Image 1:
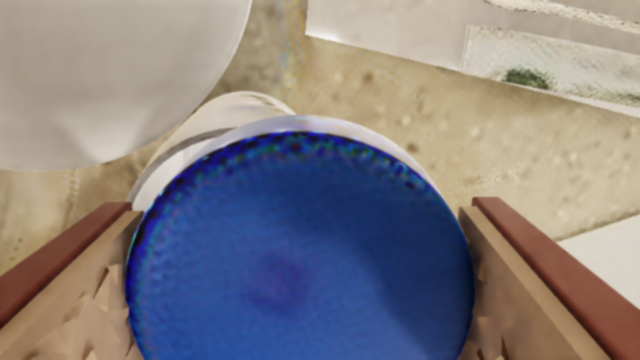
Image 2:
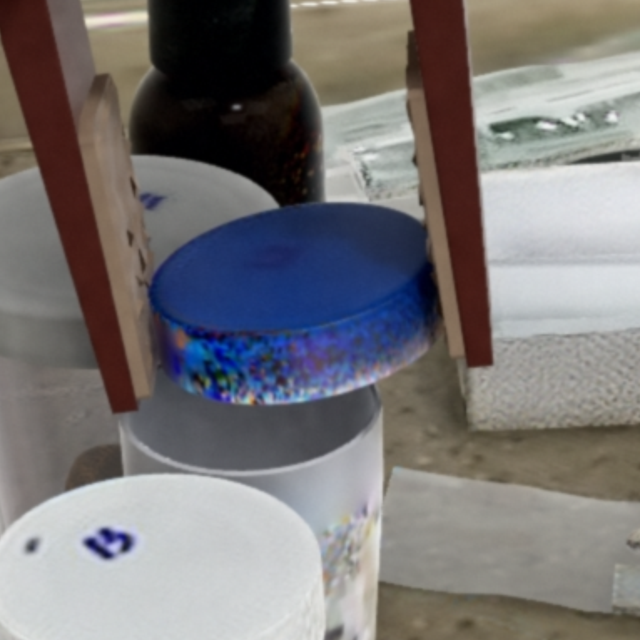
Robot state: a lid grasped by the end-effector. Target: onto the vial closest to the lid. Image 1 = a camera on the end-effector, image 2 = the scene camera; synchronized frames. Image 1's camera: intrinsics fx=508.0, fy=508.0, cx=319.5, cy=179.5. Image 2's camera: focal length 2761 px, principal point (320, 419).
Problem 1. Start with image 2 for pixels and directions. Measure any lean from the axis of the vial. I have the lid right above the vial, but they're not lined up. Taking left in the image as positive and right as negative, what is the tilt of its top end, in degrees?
7°
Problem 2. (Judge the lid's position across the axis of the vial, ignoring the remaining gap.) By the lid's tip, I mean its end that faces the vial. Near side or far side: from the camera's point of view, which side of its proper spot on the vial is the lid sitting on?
Far side
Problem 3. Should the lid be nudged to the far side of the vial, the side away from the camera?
No
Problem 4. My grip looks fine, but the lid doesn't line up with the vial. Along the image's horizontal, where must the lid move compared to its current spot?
To the left of it.
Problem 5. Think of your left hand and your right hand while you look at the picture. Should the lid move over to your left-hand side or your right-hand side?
It should move over to the left-hand side.
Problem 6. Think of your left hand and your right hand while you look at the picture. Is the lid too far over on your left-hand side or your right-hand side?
It's too far over on the right-hand side.
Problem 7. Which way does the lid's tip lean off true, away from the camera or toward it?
Toward
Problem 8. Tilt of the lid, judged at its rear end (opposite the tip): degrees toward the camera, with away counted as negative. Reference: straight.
-3°
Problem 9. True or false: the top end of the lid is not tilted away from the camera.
False
